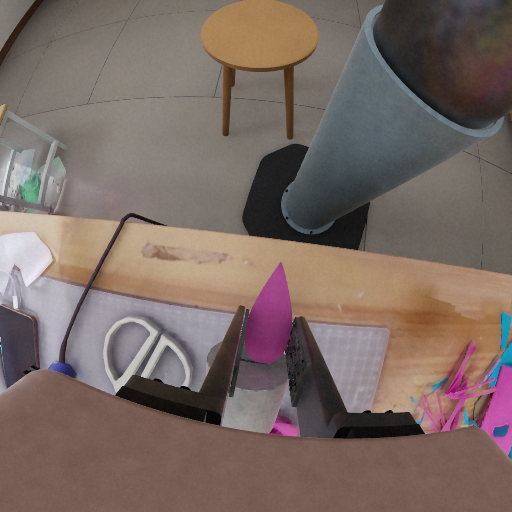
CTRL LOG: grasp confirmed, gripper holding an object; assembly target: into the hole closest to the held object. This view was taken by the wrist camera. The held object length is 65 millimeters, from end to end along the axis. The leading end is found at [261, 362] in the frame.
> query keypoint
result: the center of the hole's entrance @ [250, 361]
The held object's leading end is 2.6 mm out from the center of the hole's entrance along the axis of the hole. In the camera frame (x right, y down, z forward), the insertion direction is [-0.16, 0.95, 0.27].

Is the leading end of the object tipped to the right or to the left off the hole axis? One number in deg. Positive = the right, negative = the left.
1
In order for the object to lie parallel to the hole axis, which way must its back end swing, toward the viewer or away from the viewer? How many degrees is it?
Toward, 2°
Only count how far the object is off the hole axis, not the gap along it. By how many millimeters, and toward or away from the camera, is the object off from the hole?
2 mm toward the camera.
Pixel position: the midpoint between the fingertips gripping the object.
[268, 331]
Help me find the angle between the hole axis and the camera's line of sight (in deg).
52°
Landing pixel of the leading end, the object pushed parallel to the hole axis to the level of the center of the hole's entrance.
[261, 365]
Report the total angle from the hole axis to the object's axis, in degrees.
2°
